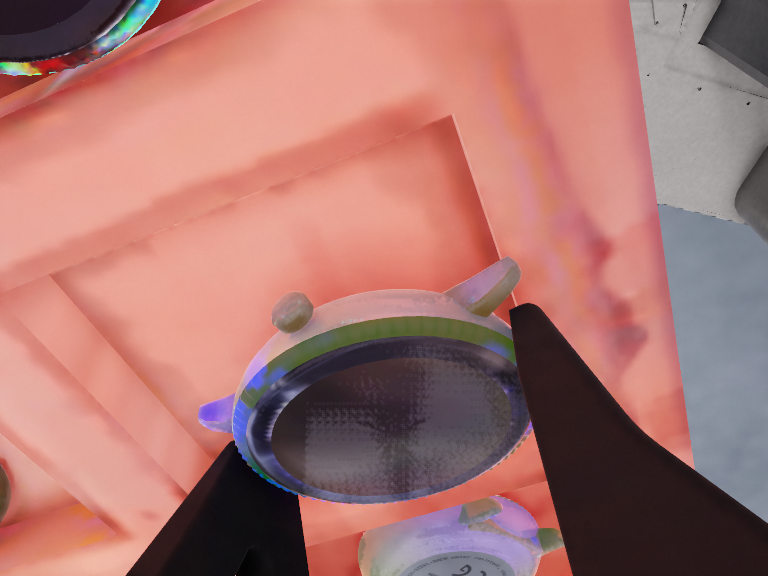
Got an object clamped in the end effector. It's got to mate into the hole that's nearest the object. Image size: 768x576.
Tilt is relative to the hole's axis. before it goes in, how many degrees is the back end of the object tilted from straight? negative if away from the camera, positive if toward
-7.1°
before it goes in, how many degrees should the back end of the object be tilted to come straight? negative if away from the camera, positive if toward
+7.1°
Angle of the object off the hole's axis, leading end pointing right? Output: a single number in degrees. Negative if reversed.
-3.9
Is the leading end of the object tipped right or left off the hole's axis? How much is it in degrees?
3.9° left
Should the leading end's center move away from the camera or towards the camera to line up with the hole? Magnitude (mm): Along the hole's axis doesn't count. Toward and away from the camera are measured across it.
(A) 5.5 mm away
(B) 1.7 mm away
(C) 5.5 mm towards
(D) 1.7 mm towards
B
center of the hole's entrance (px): (300, 354)
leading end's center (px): (383, 371)
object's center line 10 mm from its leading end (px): (392, 428)
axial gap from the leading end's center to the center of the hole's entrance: 5.6 mm
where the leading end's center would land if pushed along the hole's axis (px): (381, 345)
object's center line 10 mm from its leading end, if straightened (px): (387, 423)
